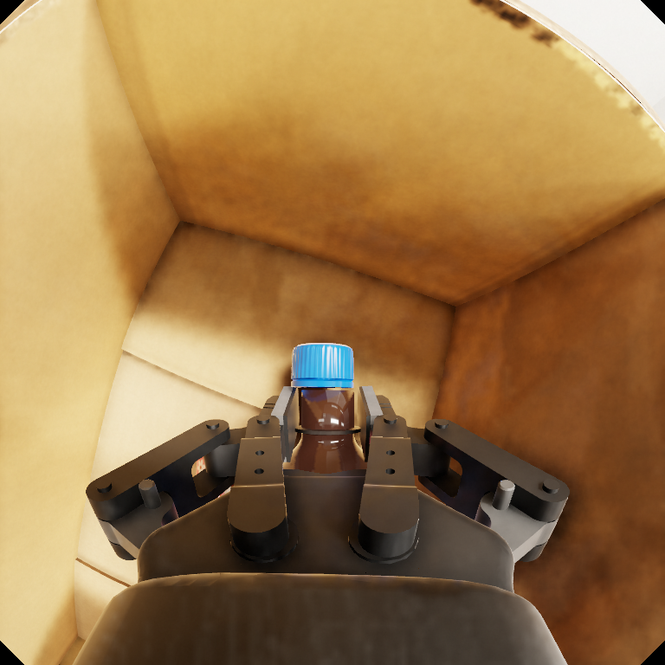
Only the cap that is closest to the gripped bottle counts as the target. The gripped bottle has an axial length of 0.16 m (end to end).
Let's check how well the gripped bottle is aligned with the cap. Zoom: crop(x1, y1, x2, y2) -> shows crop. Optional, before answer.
crop(270, 370, 390, 490)
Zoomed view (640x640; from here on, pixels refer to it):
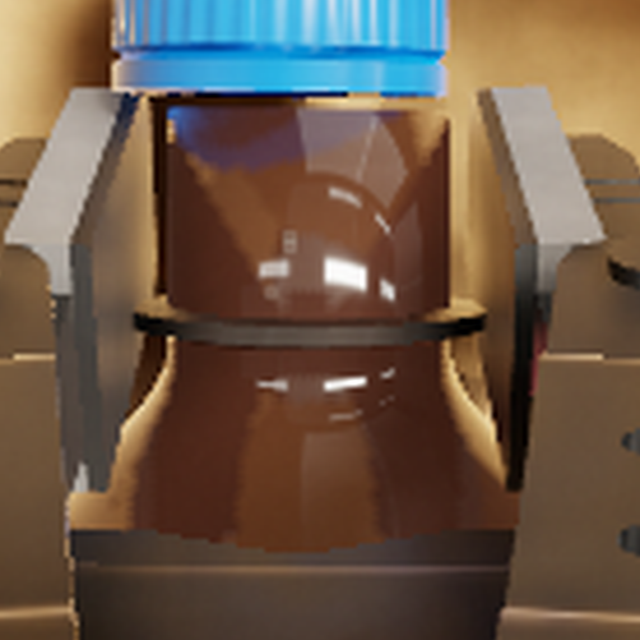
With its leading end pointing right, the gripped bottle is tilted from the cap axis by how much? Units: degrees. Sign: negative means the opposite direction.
0
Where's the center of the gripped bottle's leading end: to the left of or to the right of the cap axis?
Right
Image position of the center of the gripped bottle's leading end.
(309, 110)
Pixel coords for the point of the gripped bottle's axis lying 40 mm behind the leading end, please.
(308, 543)
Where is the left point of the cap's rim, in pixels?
(134, 91)
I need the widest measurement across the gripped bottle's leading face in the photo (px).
281 px
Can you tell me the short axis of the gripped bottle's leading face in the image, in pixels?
6 px
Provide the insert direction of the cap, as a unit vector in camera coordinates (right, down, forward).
[0.01, -0.98, 0.20]
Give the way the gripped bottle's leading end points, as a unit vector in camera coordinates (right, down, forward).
[0.00, -0.98, 0.20]
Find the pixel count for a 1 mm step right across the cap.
11.2
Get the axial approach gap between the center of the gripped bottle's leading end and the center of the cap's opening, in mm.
1.3 mm
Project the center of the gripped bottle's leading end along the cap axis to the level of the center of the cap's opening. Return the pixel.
(309, 95)
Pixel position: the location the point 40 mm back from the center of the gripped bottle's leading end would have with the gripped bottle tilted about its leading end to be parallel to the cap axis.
(304, 543)
